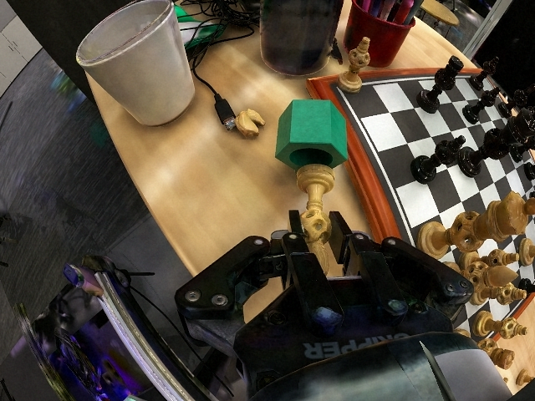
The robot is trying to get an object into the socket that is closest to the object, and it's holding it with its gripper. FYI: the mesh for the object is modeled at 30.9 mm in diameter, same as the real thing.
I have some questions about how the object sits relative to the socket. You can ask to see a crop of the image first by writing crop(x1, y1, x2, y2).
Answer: crop(250, 130, 410, 290)
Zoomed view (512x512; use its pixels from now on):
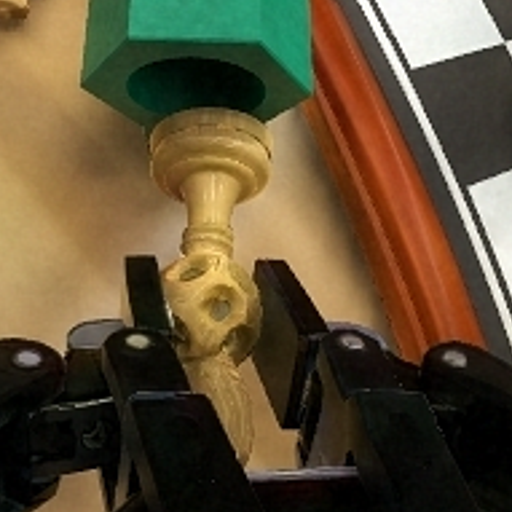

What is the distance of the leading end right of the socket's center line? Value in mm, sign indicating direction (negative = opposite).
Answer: 4

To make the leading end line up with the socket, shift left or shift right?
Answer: left

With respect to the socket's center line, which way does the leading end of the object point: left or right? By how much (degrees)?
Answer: left, 1°

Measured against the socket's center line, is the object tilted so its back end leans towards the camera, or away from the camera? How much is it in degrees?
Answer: towards, 12°

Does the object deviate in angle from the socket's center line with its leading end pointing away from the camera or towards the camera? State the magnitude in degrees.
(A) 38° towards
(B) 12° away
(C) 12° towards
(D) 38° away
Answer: B

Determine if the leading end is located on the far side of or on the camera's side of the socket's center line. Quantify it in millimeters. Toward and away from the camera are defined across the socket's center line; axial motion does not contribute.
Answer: far side, 22 mm

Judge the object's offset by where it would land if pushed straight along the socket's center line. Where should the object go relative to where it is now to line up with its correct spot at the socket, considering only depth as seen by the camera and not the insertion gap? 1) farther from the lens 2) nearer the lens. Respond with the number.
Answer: 2

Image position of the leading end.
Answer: (211, 144)

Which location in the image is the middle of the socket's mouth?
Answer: (195, 91)

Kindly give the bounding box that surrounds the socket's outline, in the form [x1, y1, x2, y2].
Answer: [126, 57, 266, 120]

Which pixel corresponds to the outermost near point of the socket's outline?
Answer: (196, 57)

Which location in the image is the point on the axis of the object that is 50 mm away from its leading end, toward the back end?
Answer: (204, 336)

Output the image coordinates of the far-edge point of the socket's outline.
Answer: (195, 120)

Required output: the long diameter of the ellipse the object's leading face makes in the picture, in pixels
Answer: 124 px

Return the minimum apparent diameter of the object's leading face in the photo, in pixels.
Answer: 70 px

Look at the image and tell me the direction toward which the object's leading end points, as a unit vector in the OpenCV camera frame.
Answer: [0.12, -0.88, 0.46]

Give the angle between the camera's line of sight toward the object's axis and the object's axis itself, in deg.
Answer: 56°

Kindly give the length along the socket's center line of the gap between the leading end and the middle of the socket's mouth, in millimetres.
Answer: 4 mm

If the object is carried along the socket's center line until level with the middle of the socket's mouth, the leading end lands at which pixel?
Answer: (211, 131)

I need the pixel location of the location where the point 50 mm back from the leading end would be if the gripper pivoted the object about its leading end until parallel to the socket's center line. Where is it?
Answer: (199, 347)
